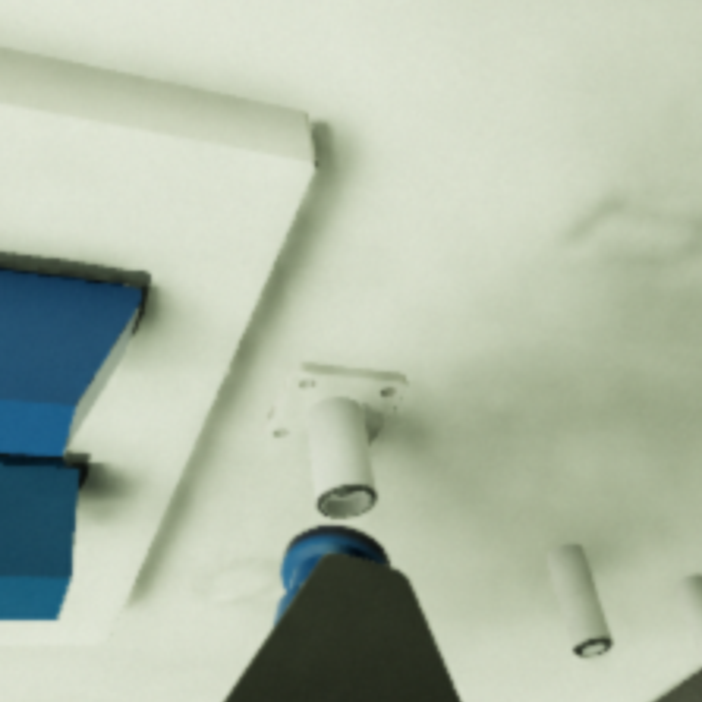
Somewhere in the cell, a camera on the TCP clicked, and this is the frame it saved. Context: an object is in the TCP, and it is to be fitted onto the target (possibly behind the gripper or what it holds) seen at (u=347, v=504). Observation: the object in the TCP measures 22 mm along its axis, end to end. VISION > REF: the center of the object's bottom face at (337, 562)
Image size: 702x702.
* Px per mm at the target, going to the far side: 3.6
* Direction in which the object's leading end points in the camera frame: [0.08, -0.46, 0.88]
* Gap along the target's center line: 6.7 mm
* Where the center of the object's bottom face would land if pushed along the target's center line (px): (331, 516)
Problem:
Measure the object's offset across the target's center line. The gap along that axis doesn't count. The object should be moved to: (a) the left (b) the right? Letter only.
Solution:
b
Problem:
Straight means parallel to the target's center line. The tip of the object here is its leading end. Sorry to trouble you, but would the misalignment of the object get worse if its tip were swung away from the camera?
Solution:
Yes
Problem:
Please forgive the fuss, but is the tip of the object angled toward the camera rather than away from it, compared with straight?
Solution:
No
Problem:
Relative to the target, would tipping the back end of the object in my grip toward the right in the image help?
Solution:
Yes
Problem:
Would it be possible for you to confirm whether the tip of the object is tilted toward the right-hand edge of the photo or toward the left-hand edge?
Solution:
It is tilted toward the right-hand edge.
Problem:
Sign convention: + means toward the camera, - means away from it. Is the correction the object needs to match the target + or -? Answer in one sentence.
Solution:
The correction is +.
